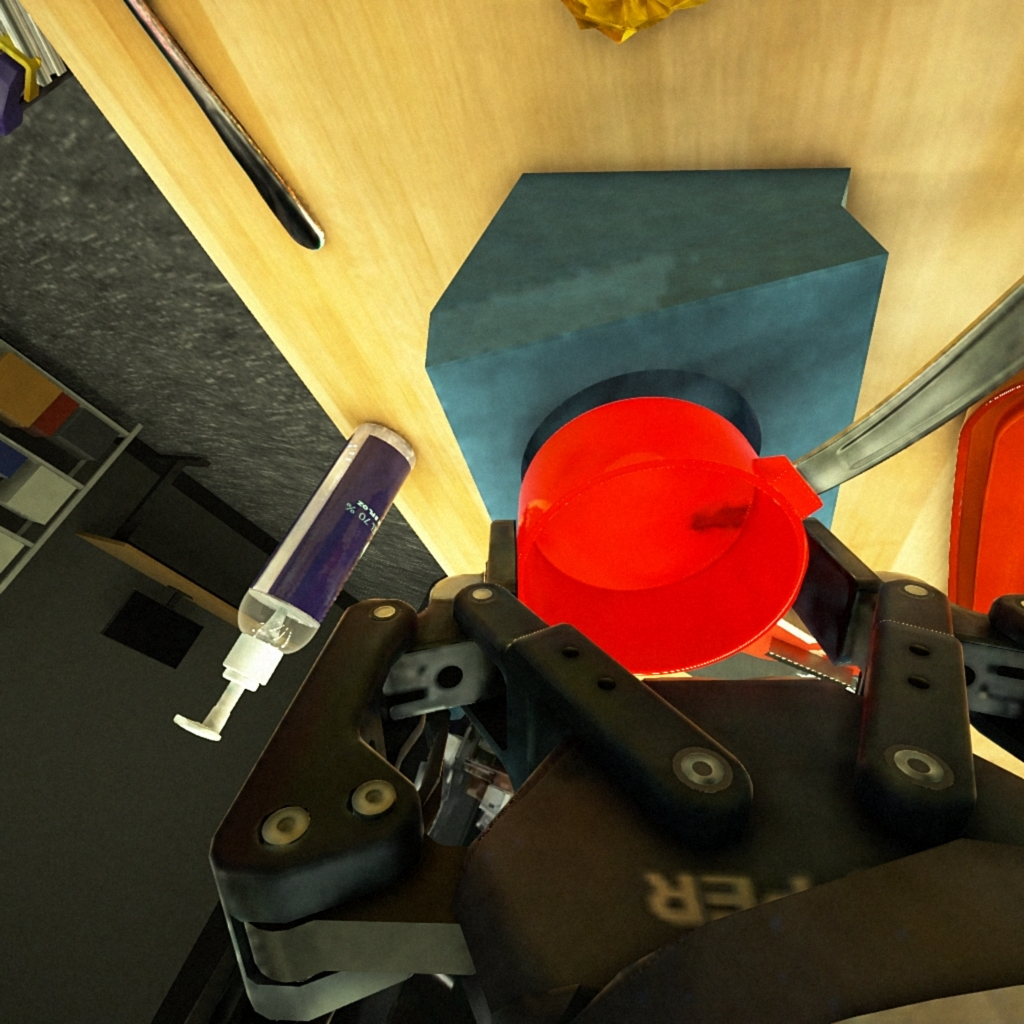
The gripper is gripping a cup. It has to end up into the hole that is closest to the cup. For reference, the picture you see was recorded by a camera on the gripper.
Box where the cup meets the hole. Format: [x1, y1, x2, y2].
[330, 190, 850, 710]
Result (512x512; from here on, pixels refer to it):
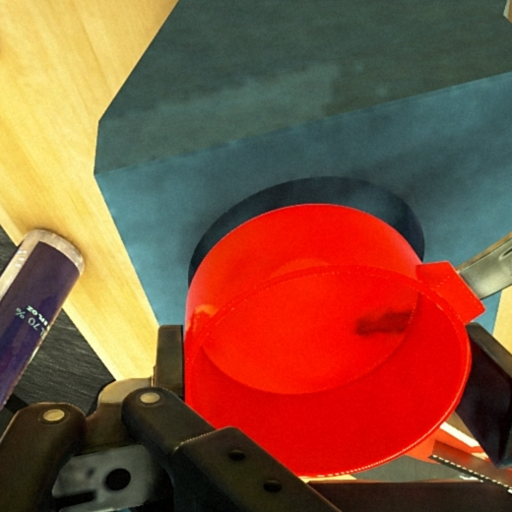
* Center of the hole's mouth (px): (304, 275)
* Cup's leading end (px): (302, 307)
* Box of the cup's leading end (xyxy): [187, 201, 420, 392]
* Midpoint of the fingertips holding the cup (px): (308, 344)
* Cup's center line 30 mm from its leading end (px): (318, 373)
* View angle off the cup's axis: 37°
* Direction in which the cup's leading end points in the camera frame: [0.02, -0.59, 0.81]
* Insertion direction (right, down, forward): [-0.04, -0.74, 0.67]
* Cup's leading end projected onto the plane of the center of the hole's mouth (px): (294, 275)

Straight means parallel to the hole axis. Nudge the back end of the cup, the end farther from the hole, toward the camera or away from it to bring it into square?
Away from it
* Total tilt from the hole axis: 12°
